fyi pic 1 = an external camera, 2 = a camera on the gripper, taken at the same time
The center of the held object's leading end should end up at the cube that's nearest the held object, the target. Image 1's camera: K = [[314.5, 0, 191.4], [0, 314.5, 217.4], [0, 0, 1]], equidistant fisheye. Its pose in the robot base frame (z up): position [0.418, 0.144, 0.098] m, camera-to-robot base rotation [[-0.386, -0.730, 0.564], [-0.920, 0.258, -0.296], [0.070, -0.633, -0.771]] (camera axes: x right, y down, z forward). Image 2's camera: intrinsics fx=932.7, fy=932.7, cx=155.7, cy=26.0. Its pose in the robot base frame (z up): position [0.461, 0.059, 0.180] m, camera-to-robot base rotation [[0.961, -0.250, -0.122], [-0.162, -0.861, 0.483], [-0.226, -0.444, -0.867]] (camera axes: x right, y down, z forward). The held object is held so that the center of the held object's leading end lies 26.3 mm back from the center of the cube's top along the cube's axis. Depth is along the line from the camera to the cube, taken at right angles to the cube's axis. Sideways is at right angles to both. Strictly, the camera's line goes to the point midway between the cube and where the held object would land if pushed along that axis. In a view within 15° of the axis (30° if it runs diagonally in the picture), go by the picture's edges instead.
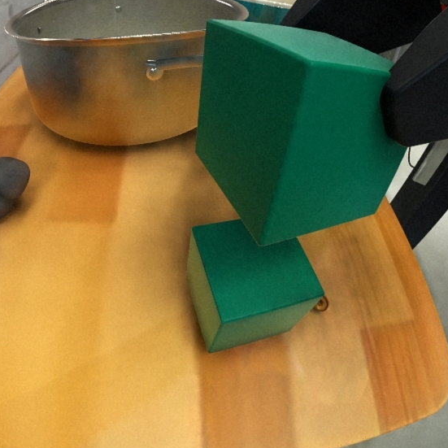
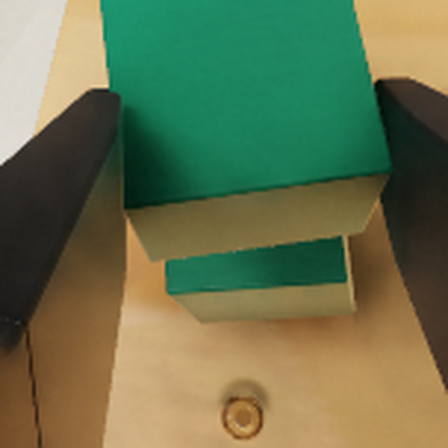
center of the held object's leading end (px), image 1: (284, 182)
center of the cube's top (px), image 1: (258, 259)
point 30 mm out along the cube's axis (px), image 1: (293, 176)
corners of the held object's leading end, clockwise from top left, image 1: (193, 153), (298, 142), (375, 215), (258, 249)
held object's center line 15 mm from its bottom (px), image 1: (303, 116)
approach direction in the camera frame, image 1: [-0.07, 0.63, 0.77]
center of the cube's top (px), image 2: (248, 198)
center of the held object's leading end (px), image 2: (239, 145)
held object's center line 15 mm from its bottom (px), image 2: (237, 108)
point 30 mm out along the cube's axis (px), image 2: (218, 136)
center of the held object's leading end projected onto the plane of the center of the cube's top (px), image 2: (262, 198)
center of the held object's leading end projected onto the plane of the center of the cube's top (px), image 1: (256, 252)
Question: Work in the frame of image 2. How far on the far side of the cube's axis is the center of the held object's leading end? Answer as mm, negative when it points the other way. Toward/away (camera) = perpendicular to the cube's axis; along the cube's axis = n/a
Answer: -1.1
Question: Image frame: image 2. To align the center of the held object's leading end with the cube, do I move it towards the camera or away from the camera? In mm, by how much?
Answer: 1.1 mm away
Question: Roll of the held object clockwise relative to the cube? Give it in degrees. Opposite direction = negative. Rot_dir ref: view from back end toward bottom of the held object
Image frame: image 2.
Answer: -6
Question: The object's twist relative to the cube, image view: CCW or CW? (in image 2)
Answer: CCW
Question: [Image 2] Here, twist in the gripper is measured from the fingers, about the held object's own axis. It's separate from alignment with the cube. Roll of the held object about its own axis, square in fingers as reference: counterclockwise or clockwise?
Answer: counterclockwise
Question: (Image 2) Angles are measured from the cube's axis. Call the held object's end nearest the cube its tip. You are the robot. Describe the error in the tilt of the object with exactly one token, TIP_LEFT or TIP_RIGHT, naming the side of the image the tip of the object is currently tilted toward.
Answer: TIP_LEFT
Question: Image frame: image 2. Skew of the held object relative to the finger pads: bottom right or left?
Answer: right
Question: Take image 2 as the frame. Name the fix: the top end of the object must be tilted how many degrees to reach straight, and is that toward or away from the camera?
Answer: 4 degrees away from the camera
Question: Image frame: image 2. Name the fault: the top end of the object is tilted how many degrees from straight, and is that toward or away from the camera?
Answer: 4 degrees toward the camera
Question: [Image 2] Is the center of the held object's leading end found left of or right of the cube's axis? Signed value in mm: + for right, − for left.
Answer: +2.1
